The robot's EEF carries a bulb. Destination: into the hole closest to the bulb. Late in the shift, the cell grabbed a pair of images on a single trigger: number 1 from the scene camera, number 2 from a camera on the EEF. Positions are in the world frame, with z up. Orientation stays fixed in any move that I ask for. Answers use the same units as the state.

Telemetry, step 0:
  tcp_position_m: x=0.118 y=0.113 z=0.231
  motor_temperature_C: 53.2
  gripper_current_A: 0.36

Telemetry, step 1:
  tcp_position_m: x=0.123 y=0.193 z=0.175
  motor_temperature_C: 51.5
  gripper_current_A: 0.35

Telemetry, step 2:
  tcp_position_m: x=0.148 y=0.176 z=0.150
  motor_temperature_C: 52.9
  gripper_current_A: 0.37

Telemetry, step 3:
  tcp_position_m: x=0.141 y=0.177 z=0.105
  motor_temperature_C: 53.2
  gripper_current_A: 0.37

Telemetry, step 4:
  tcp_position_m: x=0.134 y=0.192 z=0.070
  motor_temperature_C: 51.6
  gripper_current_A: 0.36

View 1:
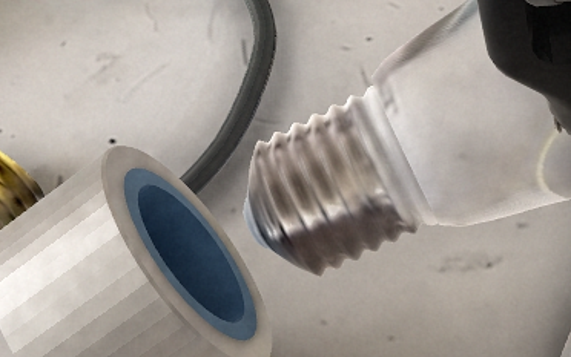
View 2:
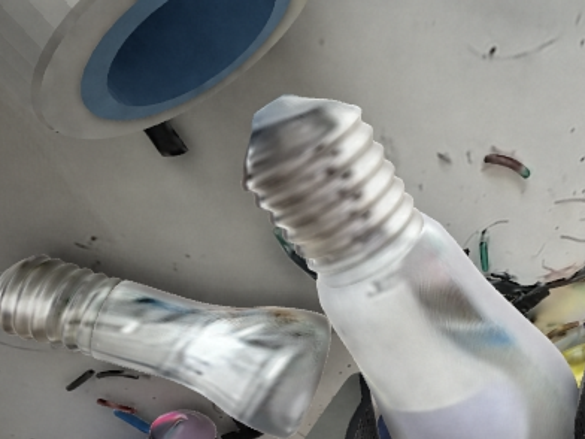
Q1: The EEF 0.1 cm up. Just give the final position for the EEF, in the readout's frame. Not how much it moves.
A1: x=0.134 y=0.192 z=0.071

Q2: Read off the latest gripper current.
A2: 0.36 A

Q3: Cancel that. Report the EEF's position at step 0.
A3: x=0.118 y=0.113 z=0.231
